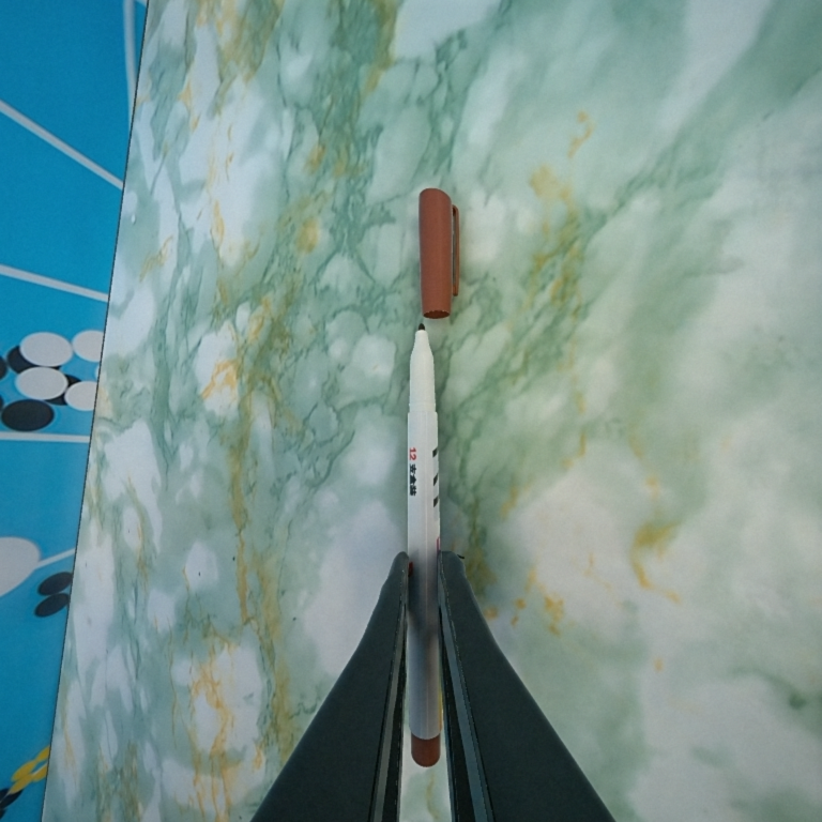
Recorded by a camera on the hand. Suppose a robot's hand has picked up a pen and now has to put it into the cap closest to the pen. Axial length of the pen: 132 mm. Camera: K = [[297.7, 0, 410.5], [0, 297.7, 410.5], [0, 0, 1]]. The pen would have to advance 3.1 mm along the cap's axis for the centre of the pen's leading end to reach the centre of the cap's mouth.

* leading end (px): [421, 323]
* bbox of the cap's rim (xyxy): [423, 310, 449, 318]
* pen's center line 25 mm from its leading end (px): [422, 391]
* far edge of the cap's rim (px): [436, 318]
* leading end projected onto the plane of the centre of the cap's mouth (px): [421, 314]
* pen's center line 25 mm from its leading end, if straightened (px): [422, 392]
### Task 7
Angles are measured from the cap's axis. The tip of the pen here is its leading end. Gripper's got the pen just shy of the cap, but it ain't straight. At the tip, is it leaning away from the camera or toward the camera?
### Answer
Away
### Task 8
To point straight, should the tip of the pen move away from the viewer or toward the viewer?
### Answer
toward
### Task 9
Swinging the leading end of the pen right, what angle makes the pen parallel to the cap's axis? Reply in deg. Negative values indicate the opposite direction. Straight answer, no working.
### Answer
0.1
